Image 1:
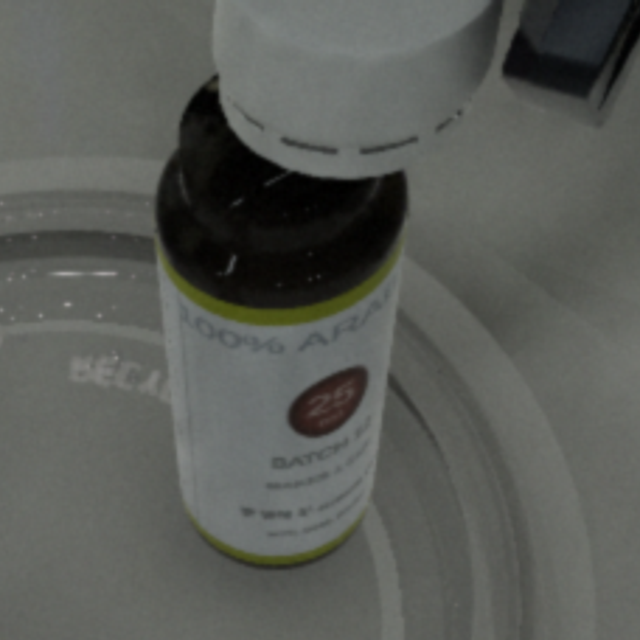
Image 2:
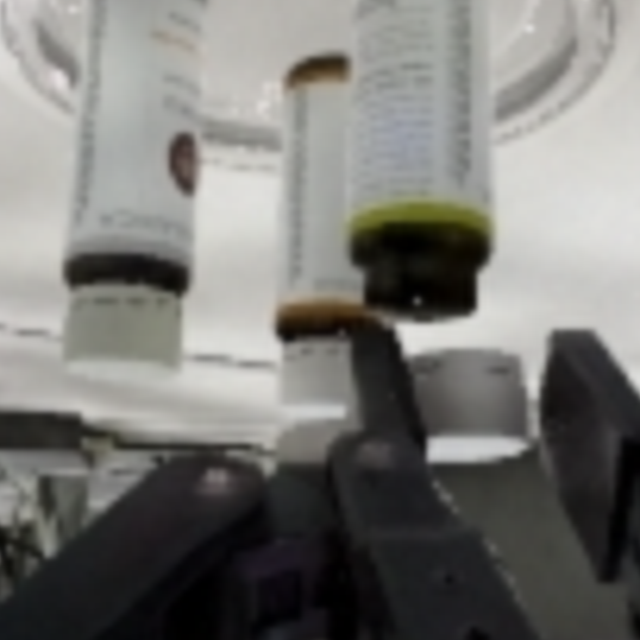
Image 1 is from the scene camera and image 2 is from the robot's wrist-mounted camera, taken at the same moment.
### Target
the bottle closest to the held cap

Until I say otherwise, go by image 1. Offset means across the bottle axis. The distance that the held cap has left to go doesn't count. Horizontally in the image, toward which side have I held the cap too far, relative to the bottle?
The right.

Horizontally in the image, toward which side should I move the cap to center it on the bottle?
The left.

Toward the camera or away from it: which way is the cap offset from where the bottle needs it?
Toward

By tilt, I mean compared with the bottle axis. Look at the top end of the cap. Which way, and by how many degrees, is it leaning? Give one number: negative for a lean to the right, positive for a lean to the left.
-3°

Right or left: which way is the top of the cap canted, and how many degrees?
Right, 3 degrees

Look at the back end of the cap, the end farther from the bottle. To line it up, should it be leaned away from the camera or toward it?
Toward it

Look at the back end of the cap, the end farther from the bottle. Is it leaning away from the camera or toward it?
Away

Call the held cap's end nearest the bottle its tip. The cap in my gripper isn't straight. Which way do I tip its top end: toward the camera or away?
Toward the camera.
